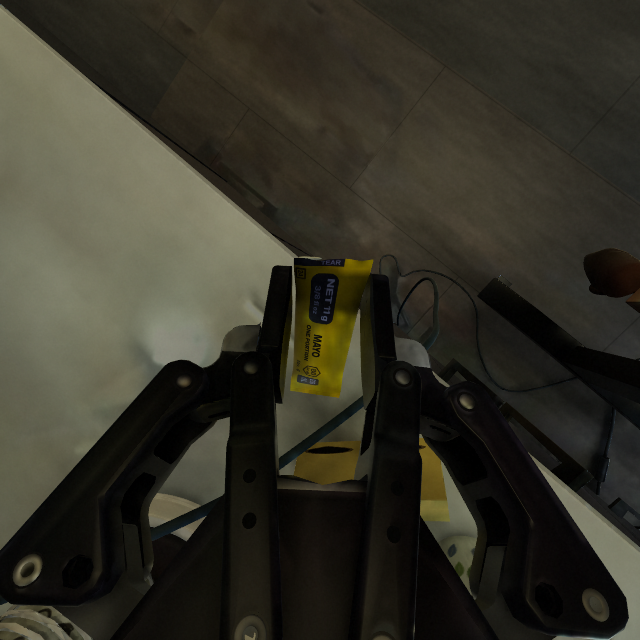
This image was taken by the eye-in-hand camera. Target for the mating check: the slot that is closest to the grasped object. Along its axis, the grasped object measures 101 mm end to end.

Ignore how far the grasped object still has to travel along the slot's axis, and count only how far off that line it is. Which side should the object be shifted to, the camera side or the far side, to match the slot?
The far side, 3.1 mm.

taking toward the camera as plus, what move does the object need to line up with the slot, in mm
-3.1 mm

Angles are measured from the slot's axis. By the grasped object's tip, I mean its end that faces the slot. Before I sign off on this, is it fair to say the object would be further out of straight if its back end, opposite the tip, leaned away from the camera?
No

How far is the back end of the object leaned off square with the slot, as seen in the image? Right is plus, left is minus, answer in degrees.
15°

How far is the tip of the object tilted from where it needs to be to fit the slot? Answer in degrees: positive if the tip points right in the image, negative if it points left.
-15°

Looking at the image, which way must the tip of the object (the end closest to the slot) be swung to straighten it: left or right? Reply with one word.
right

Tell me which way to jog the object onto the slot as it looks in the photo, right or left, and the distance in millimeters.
Left, 6.3 millimeters
